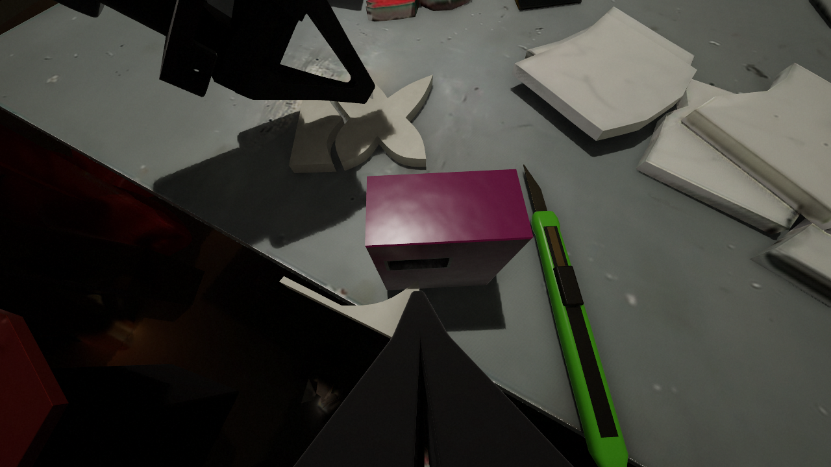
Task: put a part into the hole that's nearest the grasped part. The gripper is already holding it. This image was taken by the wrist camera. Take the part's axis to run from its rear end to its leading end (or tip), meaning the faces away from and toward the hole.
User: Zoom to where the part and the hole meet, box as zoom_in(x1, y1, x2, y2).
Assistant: zoom_in(370, 220, 480, 330)
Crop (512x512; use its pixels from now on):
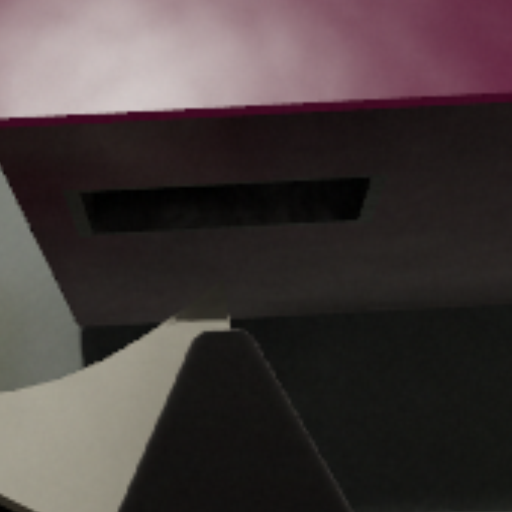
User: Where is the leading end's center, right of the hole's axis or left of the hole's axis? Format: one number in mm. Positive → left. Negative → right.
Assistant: 0.6
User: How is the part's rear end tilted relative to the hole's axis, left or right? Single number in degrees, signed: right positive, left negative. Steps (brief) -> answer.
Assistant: Leading end at [224, 294]
10 mm back along its center line: [180, 386]
If it were straight, that would be at [230, 398]
The difference has a component of 48.9 px left
At about 10.6 px/mm, that's 48.9 / 10.6 = 4.6 mm
Its rear end leans asin(4.6 / 10) = 27° that way, so its leading end points right
Final answer: -27
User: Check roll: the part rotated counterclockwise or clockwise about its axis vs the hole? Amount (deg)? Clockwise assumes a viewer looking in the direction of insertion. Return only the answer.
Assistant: counterclockwise, 1°
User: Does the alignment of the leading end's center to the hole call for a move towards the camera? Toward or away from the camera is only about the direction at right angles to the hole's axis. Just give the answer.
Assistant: yes
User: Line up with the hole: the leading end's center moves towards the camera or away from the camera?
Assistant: towards
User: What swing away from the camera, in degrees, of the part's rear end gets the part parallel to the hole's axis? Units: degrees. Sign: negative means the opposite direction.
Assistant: 6
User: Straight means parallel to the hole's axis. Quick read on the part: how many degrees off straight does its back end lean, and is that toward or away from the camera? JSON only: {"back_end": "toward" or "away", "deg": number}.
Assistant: {"back_end": "toward", "deg": 6}
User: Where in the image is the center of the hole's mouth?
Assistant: [225, 206]
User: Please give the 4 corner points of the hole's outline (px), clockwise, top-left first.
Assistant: [79, 192], [371, 177], [357, 220], [93, 234]
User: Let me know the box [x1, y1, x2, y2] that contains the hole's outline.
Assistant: [79, 177, 371, 234]
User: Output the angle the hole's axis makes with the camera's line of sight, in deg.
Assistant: 72°
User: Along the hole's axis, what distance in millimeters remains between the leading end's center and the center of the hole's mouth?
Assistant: 6.0 mm
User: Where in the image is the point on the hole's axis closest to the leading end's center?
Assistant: [229, 269]
